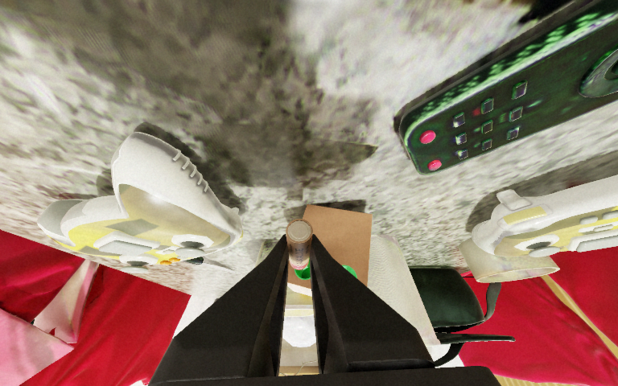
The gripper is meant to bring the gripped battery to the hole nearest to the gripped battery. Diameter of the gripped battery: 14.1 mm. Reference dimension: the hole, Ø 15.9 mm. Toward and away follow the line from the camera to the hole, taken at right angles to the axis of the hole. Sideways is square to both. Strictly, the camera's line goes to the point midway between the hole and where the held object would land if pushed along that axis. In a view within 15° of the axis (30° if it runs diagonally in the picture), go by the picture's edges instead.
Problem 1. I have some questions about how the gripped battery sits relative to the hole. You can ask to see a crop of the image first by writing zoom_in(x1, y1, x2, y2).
zoom_in(230, 200, 330, 300)
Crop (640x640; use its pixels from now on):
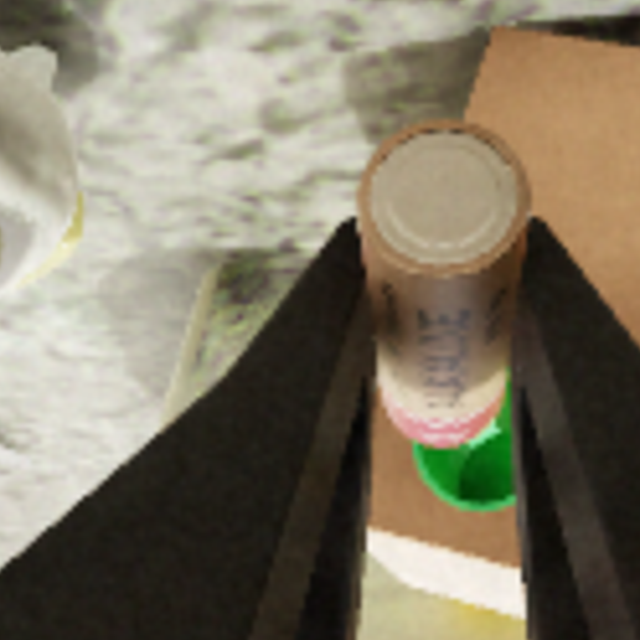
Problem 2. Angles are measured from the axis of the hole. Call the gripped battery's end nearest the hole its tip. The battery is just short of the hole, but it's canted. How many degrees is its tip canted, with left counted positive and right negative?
+9°
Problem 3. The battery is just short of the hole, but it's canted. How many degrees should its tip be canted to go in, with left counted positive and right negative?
-9°
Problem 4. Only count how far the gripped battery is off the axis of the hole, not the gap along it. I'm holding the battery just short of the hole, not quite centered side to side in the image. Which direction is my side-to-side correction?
Rightward.
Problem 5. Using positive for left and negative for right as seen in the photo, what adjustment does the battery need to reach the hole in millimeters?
-1.6 mm
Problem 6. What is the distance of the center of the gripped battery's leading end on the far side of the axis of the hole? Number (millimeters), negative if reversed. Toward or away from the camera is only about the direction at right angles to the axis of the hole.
3.7
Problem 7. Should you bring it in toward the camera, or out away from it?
In toward the camera
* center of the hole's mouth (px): (483, 432)
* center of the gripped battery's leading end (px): (443, 386)
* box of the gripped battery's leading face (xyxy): [382, 326, 504, 450]
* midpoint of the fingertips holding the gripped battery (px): (443, 265)
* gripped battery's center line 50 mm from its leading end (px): (443, 194)
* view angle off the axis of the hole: 17°
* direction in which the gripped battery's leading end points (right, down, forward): [-0.04, 0.61, 0.79]
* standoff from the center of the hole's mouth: 10.5 mm
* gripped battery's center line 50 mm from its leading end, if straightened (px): (340, 199)
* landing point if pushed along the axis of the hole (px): (458, 412)
